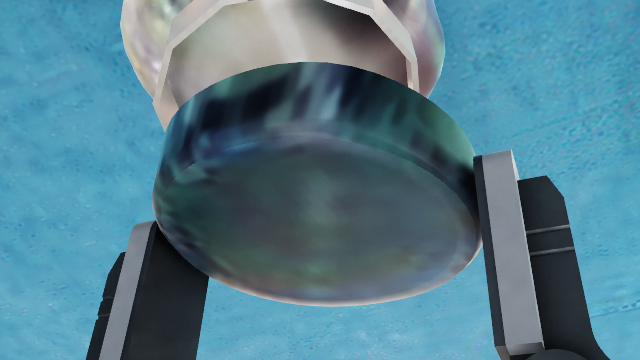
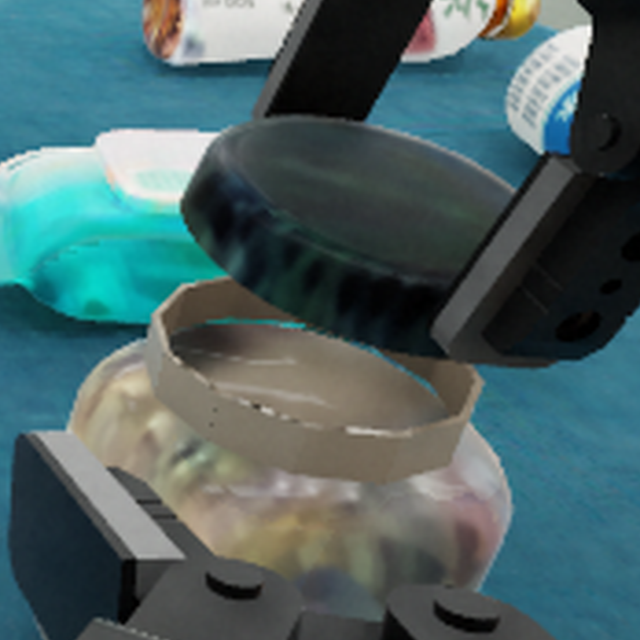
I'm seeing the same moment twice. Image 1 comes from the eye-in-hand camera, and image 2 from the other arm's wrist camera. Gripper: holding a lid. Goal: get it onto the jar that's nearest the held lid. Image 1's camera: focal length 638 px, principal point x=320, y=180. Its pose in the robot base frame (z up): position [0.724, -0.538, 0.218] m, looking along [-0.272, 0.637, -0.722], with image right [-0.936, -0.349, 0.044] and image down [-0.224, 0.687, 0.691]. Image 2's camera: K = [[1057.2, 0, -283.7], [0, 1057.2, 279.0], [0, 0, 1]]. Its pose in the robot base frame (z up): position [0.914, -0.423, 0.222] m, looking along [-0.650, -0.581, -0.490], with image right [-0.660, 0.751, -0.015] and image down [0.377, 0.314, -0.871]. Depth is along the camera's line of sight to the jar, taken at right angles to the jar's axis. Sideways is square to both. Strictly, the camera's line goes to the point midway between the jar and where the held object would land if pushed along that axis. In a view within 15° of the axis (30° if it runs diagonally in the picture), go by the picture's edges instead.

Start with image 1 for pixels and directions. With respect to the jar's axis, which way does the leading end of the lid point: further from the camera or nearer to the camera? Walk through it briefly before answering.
Leading end at x=322, y=178
10 mm back along its center line: x=320, y=218
If it were straight, that would be at x=324, y=213
The difference has a component of 6.3 px further from the camera
At about 3.39 px/mm, that's 6.3 / 3.39 = 1.9 mm
Its tail end leans asin(1.9 / 10) = 11° that way, so its leading end points nearer to the camera
Final answer: Nearer

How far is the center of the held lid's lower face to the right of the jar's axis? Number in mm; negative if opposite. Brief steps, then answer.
Leading end at x=322, y=178, jar at x=289, y=111
Gap along the axis ≈ 19.6 mm
Pushed straight on, it lands at x=318, y=120
Its miss has a component of 28.3 px to the right
Scale that way ≈ 4.32 px/mm
Offset = 28.3 / 4.32 = 6.6 mm
Final answer: 6.6

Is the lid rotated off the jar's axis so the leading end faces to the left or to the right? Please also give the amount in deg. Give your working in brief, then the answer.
Leading end at x=322, y=178
10 mm back along its center line: x=320, y=218
If it were straight, that would be at x=324, y=213
The difference has a component of 4.4 px to the left
At about 4.97 px/mm, that's 4.4 / 4.97 = 0.9 mm
Its tail end leans asin(0.9 / 10) = 5° that way, so its leading end points to the right
Final answer: Right, 5°

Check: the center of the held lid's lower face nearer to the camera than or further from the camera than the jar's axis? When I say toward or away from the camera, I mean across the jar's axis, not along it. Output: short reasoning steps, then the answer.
Image 1: leading end at x=322, y=178, jar at x=289, y=111
Image 2: leading end at x=348, y=250, jar at x=309, y=345
Let g be the gap along the axis, d the offset away from image 1's camera, and s the offset to the right in image 1
s ≈ 6.6 mm
In image 1 it looks 14.3 mm out along the axis: 0.61 g + 0.79 d - 0.03 s = 14.3
In image 2 it looks 20.6 mm out along the axis: 0.88 g + 0.11 d + 0.47 s = 20.6
Solving: g = 19.5 mm, d = 3.3 mm
Final answer: Further
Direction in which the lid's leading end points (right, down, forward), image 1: [0.04, -0.81, 0.58]
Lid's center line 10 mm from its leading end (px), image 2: x=373, y=210
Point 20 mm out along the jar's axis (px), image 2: x=336, y=261
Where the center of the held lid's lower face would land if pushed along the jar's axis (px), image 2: x=322, y=332

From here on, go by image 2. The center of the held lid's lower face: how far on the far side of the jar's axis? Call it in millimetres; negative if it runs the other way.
7.1

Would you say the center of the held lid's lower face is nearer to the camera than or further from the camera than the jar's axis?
Further

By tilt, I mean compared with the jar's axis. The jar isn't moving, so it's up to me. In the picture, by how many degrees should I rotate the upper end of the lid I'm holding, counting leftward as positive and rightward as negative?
12°
